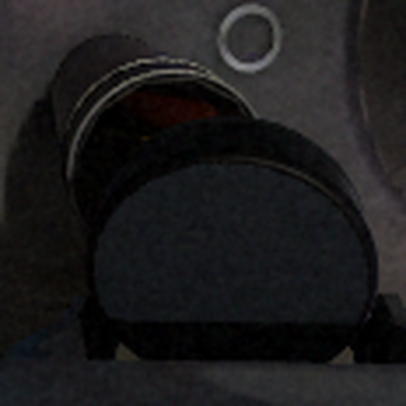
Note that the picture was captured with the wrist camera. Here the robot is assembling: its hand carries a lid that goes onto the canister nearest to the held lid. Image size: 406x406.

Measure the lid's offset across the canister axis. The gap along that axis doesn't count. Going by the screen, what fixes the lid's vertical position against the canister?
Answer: Bring it higher
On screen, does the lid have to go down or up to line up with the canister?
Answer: Up
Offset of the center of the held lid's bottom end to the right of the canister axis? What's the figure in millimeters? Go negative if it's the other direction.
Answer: 8
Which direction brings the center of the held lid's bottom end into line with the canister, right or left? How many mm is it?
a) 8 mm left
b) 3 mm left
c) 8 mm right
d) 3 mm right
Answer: a
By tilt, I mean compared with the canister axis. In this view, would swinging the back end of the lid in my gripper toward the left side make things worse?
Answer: Yes
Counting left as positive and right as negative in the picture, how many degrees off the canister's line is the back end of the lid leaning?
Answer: 19°
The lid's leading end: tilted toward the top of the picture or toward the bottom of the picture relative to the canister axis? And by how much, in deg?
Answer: Up, 8 degrees
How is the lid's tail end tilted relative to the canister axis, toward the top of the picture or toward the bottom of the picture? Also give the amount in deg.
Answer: Down, 8 degrees
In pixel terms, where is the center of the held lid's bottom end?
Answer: (225, 237)
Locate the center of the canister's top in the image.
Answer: (171, 173)
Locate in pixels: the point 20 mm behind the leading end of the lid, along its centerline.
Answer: (225, 276)
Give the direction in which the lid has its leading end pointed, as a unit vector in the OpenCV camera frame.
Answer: [0.16, -0.40, 0.90]
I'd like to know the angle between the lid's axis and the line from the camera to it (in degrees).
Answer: 33 degrees
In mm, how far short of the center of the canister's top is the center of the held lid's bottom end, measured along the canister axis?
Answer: Can't tell exactly at this size: roughly 39 to 62 mm. A closer look would help.
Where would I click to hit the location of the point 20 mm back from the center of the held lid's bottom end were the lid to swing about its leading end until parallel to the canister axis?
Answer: (249, 267)
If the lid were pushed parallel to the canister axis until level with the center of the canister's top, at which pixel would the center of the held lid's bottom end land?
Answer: (189, 192)
